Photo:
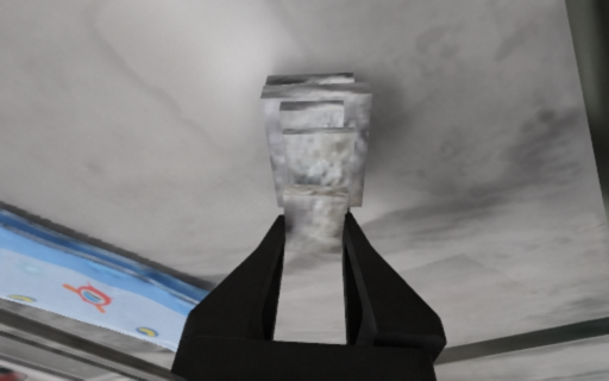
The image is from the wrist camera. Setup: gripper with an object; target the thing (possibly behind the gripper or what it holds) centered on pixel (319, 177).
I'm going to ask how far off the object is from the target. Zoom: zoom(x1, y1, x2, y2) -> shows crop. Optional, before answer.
zoom(210, 120, 420, 330)
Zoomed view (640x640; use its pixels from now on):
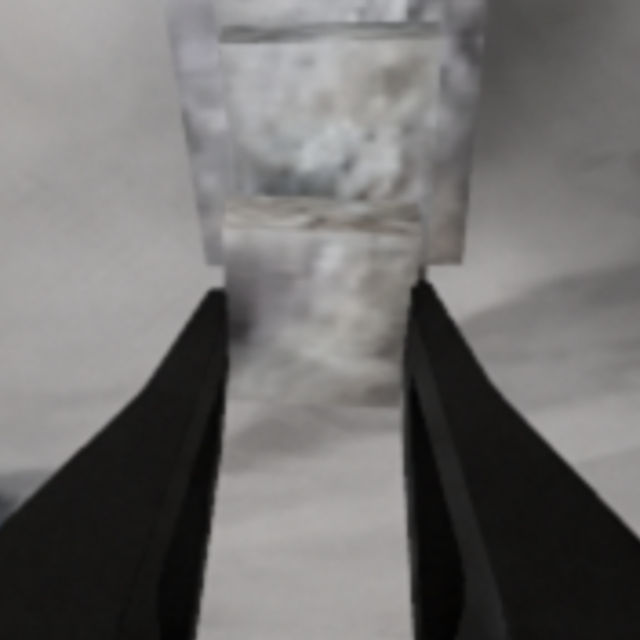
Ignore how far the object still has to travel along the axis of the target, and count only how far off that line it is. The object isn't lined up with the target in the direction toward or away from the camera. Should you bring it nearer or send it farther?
Nearer
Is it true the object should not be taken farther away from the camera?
Yes
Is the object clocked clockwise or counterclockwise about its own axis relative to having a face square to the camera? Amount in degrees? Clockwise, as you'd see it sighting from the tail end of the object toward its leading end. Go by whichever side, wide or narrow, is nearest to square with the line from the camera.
1° clockwise
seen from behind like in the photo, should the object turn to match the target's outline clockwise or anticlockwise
anticlockwise
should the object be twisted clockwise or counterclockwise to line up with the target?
counterclockwise
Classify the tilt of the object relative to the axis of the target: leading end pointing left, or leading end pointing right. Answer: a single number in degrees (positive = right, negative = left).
0
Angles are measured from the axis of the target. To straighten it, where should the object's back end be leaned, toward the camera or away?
It should be leaned away from the camera.
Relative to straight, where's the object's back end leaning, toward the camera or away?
It's leaning toward the camera.
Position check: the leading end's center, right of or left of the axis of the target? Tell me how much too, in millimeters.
2.1 mm left
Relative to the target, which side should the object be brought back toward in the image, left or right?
Right
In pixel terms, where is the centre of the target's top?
[333, 174]
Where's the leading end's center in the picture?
[318, 289]
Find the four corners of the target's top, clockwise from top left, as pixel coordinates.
[217, 43], [442, 38], [427, 281], [247, 282]
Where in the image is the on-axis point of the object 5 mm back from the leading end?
[317, 309]
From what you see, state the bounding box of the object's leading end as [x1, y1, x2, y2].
[227, 194, 418, 373]
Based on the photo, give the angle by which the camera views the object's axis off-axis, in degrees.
42
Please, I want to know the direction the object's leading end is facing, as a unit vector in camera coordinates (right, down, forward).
[0.04, -0.61, 0.79]
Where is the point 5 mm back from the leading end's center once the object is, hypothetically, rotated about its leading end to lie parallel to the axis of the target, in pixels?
[317, 312]
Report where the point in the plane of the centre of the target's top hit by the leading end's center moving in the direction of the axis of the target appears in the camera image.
[319, 248]
